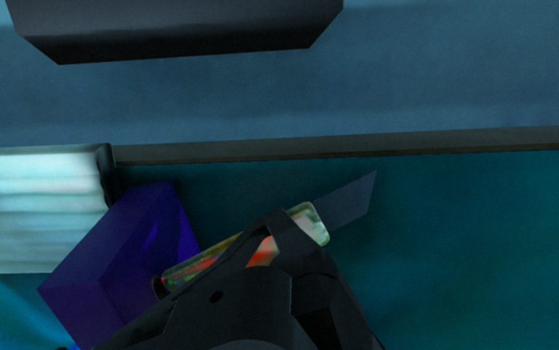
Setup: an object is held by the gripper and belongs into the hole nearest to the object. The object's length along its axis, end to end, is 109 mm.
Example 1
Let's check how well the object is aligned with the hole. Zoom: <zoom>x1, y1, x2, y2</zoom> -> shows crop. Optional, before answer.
<zoom>100, 100, 350, 350</zoom>
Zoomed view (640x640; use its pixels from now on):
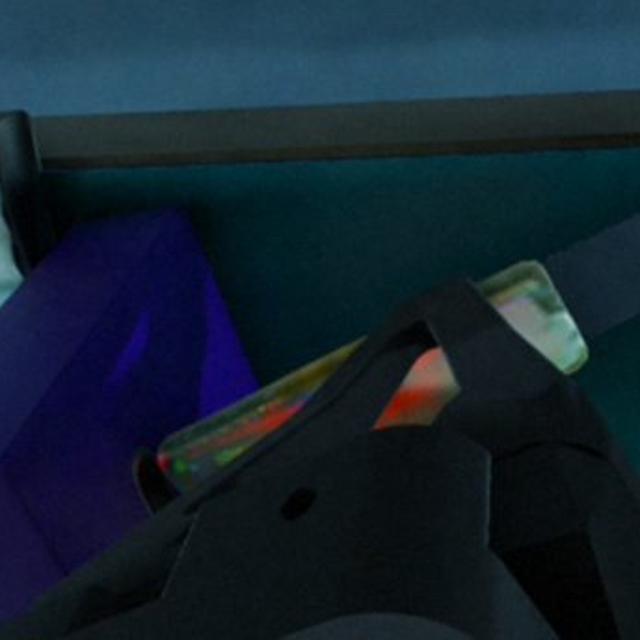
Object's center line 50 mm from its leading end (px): (429, 374)
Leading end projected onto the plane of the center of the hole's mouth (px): (165, 495)
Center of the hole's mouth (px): (166, 511)
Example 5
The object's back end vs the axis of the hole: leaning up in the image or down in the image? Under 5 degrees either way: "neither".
Up
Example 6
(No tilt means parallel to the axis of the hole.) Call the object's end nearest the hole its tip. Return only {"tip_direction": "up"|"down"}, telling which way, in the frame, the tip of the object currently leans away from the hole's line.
{"tip_direction": "down"}
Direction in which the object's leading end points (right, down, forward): [-0.89, 0.46, 0.10]
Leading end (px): (190, 492)
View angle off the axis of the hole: 61 degrees
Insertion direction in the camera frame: [-0.97, 0.17, 0.14]
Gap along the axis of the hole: 5.1 mm
